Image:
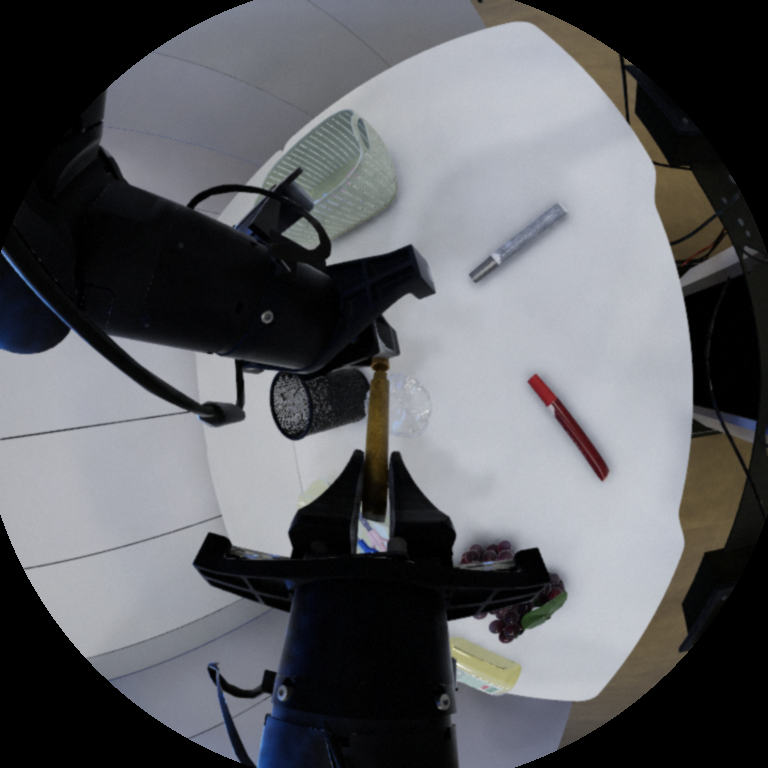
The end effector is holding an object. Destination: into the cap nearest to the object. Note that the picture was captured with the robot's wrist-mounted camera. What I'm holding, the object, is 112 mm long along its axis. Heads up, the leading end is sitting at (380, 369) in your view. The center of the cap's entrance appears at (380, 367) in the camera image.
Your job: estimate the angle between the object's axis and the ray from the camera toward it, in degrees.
48°

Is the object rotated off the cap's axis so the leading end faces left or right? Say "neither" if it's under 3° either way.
neither

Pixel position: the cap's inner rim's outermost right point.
(388, 367)

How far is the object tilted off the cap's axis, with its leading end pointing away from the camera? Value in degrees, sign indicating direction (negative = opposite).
10

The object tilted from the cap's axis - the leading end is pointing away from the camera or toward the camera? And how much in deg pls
away, 10°

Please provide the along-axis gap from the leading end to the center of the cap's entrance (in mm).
2.5 mm

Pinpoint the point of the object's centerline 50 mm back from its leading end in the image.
(378, 426)

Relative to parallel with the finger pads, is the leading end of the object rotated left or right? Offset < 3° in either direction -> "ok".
ok

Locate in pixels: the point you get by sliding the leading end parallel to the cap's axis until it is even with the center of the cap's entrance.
(380, 367)

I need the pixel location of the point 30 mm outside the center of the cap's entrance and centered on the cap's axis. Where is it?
(378, 402)

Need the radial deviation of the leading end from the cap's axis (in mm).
0.6 mm
